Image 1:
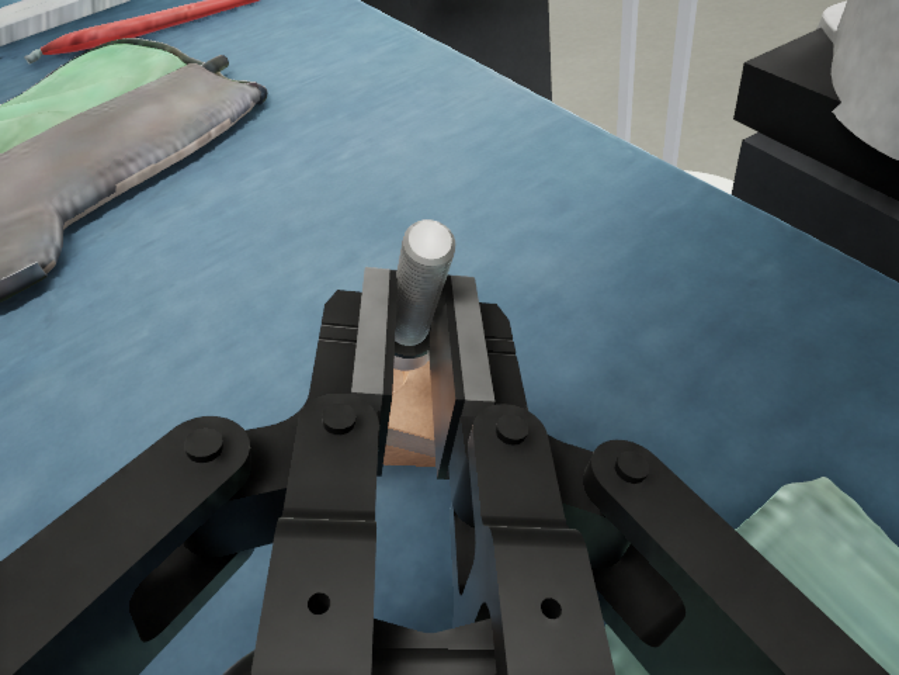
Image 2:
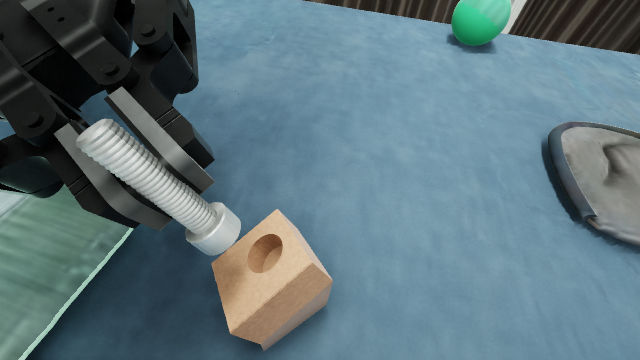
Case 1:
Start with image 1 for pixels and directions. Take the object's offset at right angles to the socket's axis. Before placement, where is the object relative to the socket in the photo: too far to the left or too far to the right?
It's too far to the right.

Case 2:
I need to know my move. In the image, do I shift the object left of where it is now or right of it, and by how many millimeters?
Left of it, 3.8 mm

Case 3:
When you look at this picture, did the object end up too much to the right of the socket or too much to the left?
right

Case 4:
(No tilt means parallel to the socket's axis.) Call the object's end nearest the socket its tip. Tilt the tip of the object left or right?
Left

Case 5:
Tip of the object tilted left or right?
Right
